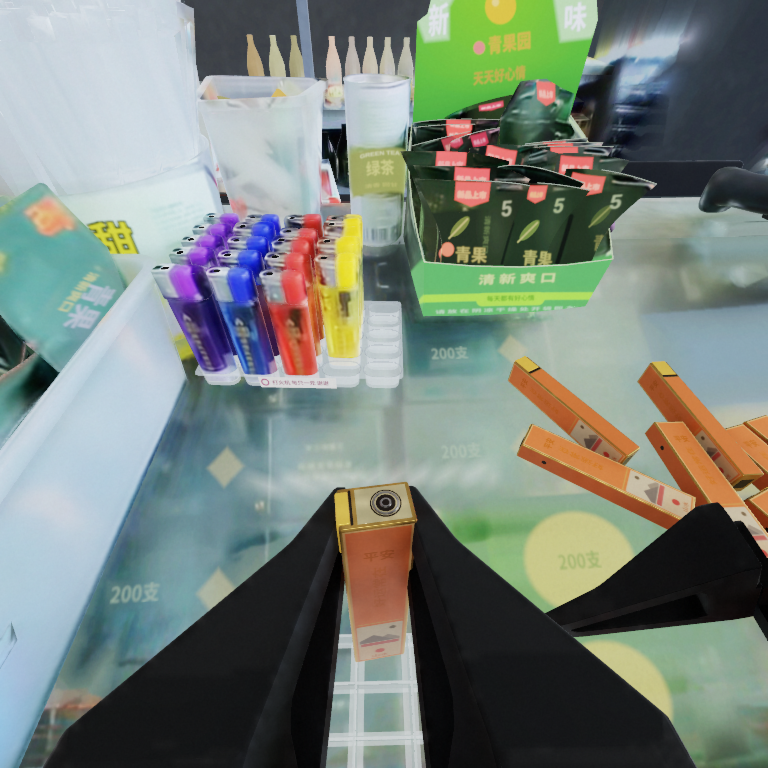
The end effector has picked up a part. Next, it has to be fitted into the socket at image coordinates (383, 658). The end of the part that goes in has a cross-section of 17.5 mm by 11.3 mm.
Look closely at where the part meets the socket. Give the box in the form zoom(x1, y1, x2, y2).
zoom(280, 560, 450, 730)
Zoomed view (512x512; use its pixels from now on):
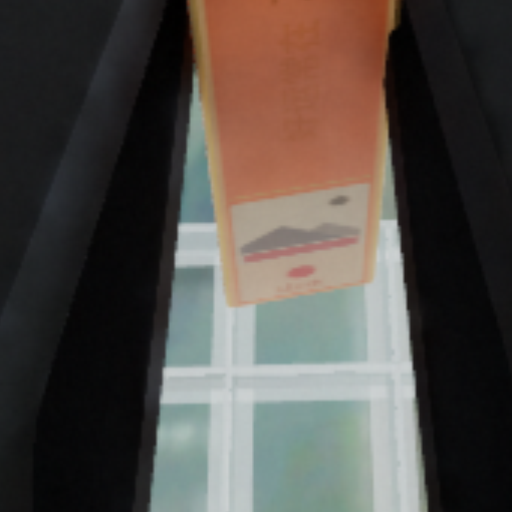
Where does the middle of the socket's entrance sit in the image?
(311, 295)
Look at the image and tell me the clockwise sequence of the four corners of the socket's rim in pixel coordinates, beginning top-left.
(235, 234), (383, 228), (392, 361), (233, 368)
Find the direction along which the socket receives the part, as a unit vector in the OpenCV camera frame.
[-0.01, 0.69, 0.72]
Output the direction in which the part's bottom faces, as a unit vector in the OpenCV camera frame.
[0.00, 0.79, 0.61]
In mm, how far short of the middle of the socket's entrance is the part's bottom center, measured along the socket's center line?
Can't tell exactly from nearly end-on: roughly 0 to 13 mm. A look from the side would help.
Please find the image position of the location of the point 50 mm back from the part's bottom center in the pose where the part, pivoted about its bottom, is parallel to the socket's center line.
(295, 124)
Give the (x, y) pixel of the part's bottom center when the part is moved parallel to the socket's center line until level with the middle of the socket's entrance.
(295, 249)
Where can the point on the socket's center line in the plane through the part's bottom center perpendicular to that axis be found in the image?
(311, 290)
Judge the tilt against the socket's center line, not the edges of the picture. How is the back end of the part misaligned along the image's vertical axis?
Tilted up
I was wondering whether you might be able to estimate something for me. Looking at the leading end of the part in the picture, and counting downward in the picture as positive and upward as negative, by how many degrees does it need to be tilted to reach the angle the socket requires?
-8.7°
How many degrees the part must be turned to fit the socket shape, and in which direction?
6.5° clockwise
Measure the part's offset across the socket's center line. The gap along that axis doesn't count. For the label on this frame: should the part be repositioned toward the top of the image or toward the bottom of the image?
Bottom
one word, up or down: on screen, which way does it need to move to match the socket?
down
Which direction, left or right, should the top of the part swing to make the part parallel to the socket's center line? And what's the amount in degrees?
right, 0.5 degrees
